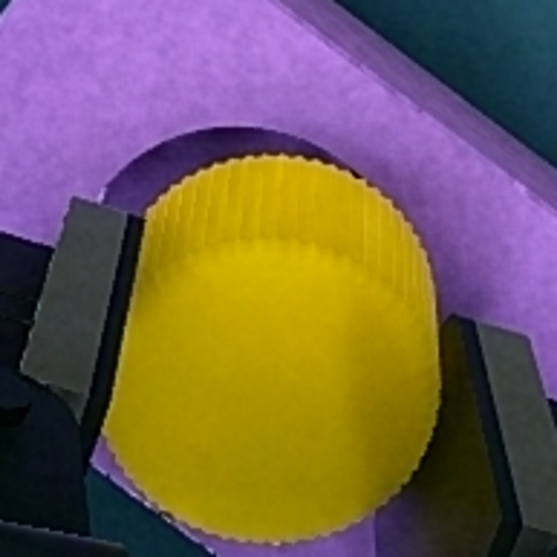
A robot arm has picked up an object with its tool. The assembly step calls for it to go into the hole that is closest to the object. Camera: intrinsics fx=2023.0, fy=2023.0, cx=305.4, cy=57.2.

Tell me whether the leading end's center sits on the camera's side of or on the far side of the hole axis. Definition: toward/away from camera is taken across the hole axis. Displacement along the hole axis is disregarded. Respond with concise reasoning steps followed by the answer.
Leading end at (274, 300), hole at (240, 293)
Gap along the axis ≈ 3.1 mm
Pushed straight in, it lands at (277, 289)
Its miss has a component of 16.1 px towards the camera
Scale that way ≈ 10.1 px/mm
Offset = 16.1 / 10.1 = 1.6 mm
Final answer: Camera's side
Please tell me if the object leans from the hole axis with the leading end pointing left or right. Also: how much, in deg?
6° left
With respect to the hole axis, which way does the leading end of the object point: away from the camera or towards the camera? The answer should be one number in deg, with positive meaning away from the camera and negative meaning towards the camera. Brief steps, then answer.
Leading end at (274, 300)
10 mm back along its center line: (270, 352)
If it were straight, that would be at (262, 337)
The difference has a component of 11.6 px away from the camera
At about 10.77 px/mm, that's 11.6 / 10.77 = 1.1 mm
Its rear end leans asin(1.1 / 10) = 6° that way, so its leading end points towards the camera
Final answer: -6
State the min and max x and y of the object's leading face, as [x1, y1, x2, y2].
[114, 152, 434, 440]
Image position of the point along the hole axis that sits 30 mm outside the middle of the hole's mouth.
(194, 415)
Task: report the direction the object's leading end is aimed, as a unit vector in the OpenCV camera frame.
[0.02, -0.34, 0.94]
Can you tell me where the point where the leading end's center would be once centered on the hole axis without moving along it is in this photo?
(236, 304)
